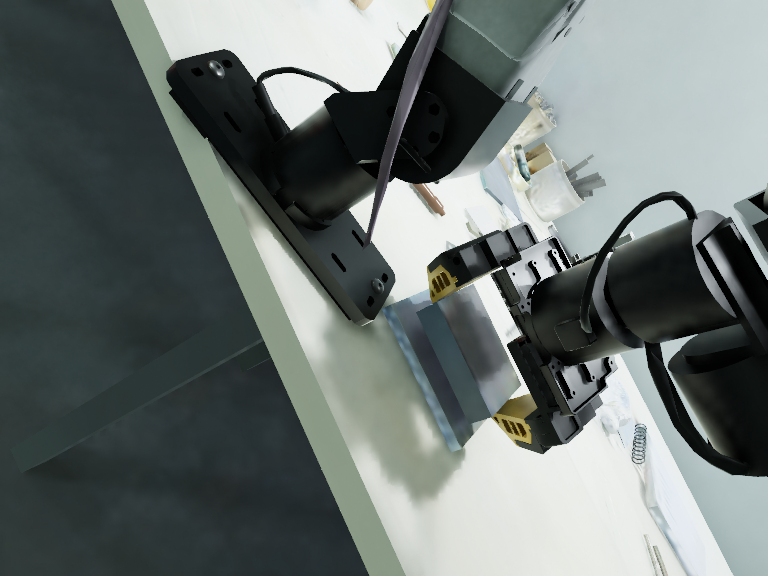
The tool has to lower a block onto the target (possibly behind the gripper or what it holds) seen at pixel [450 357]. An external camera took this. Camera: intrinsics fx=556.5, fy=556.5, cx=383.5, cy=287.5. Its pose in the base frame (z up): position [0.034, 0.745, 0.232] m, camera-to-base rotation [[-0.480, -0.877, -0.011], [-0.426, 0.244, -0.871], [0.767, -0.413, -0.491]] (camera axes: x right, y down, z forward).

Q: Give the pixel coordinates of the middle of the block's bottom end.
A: [461, 353]

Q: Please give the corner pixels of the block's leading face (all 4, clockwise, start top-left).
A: [414, 310], [454, 292], [502, 392], [469, 424]

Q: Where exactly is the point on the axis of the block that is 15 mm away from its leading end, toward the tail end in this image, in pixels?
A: [477, 347]

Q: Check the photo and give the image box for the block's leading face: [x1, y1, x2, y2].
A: [414, 292, 502, 424]

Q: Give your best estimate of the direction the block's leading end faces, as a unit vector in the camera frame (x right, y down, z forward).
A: [-0.74, 0.39, 0.55]

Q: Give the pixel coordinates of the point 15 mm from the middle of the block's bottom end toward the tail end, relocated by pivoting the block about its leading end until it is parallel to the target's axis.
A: [477, 346]

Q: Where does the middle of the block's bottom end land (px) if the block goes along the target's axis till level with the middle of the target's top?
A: [445, 360]

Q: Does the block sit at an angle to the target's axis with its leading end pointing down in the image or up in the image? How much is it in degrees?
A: up, 1.0°

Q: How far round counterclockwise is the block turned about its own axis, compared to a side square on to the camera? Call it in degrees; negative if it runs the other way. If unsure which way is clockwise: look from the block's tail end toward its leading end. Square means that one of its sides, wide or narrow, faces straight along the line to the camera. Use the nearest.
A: 6.1

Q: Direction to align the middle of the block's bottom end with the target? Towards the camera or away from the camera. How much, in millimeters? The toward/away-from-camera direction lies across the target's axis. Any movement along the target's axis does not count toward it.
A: away, 9 mm

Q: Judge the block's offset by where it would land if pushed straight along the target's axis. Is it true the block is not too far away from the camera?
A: Yes

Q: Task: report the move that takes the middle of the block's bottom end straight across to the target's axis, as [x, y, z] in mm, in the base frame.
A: [-1.3, -9.1, 0.0]

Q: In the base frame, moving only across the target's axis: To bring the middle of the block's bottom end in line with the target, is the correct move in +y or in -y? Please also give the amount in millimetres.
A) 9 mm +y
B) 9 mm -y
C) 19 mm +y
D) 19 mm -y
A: B

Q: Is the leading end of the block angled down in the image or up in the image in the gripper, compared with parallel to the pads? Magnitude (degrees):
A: up, 0.3°

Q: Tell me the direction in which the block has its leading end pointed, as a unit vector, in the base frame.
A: [0.00, -0.07, -1.00]

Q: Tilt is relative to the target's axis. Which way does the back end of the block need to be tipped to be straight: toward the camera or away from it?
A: The back end needs to be tipped away from the camera.

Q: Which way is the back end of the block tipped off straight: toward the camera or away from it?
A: The back end is tipped toward the camera.
